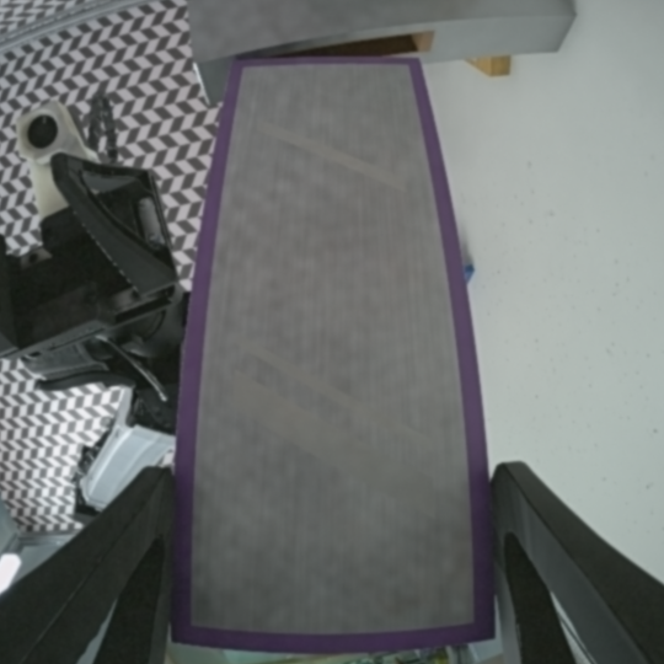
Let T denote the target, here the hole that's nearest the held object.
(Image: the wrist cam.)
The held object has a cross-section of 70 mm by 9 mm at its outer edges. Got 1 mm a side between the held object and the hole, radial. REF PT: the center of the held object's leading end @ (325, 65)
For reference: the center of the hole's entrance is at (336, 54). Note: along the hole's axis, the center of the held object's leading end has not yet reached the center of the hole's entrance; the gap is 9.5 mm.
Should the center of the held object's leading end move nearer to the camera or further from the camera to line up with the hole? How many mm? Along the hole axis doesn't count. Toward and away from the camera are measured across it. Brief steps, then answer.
Leading end at (325, 65), hole at (336, 54)
Gap along the axis ≈ 9.5 mm
Pushed straight in, it lands at (319, 49)
Its miss has a component of 10.4 px nearer to the camera
Scale that way ≈ 1.72 px/mm
Offset = 10.4 / 1.72 = 6.0 mm
Answer: 6.0 mm further
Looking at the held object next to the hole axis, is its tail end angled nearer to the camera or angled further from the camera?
nearer
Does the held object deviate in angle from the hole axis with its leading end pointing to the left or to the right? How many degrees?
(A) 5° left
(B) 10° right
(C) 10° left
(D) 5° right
B
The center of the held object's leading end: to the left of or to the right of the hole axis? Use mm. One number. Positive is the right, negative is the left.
-5.3
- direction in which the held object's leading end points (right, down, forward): [-0.01, -0.88, 0.48]
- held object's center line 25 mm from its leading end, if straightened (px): (343, 115)
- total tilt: 17°
